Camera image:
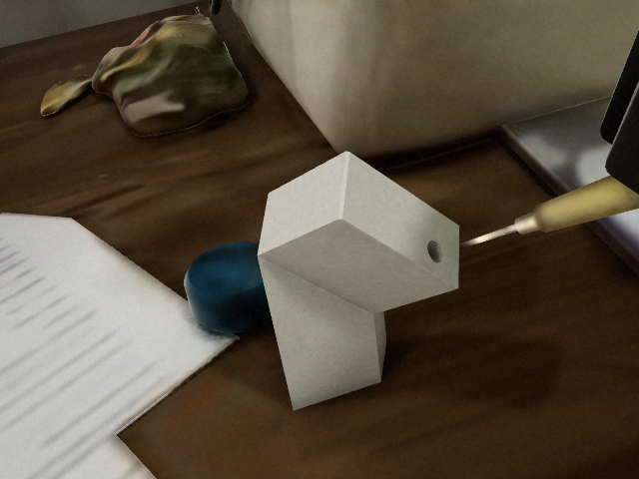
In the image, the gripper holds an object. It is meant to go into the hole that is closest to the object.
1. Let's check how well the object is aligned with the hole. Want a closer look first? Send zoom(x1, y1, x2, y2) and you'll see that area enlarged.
zoom(380, 170, 550, 340)
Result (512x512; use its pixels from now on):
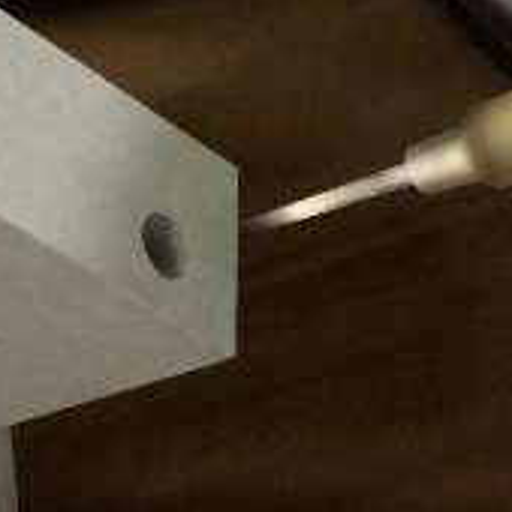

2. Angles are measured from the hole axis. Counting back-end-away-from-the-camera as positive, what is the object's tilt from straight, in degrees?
2 degrees

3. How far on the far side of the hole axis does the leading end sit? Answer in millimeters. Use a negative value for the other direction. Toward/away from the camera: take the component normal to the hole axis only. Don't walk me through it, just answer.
8.9

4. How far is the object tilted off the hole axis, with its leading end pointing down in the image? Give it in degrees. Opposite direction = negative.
-1

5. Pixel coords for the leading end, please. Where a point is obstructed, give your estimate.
[236, 231]

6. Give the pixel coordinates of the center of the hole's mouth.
[165, 246]

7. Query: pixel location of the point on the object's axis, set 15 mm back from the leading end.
[400, 176]

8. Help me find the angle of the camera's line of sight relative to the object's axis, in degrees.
60

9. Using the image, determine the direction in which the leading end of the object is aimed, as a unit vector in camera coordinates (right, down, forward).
[-0.70, 0.29, 0.65]

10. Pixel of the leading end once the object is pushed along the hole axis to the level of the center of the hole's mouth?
[227, 234]

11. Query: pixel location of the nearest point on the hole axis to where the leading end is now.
[174, 242]
